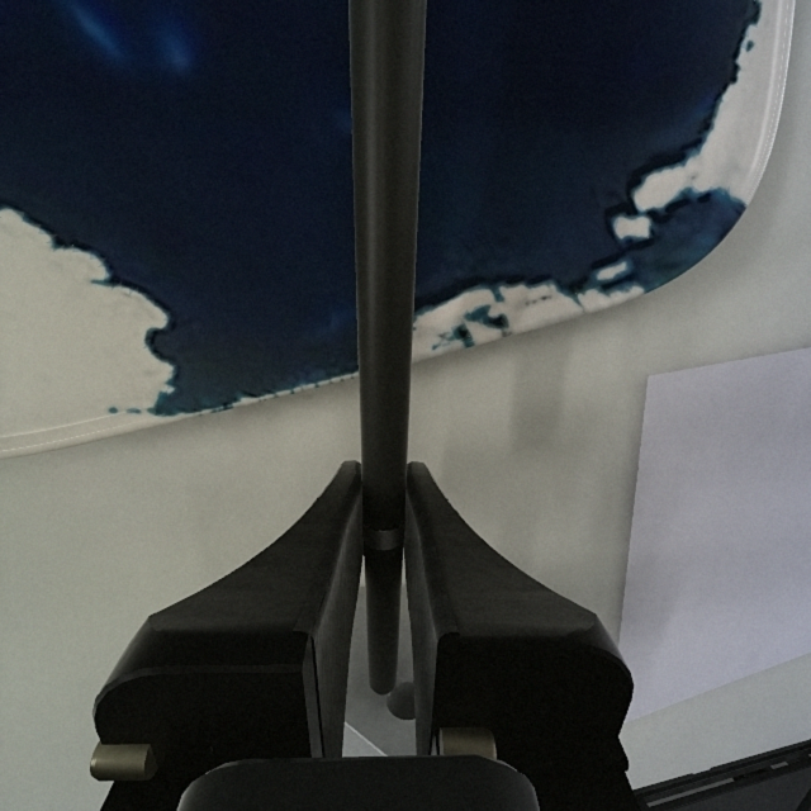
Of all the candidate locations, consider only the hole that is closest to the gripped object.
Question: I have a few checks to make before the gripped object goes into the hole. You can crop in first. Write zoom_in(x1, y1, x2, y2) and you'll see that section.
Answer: zoom_in(280, 590, 440, 750)
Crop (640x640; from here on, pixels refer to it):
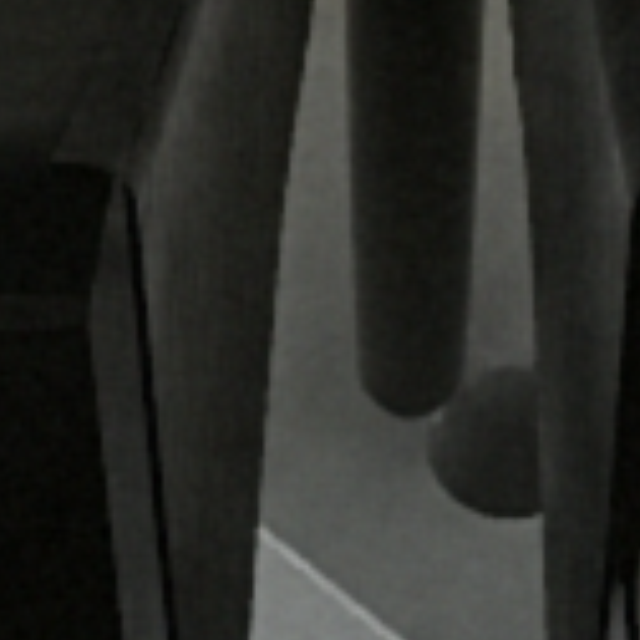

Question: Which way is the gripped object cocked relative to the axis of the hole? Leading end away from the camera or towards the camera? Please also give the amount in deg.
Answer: 0°

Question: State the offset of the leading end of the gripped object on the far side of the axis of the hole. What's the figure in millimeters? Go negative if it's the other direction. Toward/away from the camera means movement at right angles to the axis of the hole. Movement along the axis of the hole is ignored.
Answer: 1.3
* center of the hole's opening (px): (508, 430)
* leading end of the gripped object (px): (411, 393)
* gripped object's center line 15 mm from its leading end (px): (412, 249)
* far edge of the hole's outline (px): (508, 347)
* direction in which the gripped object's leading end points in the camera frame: [-0.02, 0.92, 0.38]
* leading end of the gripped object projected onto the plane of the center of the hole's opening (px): (411, 411)
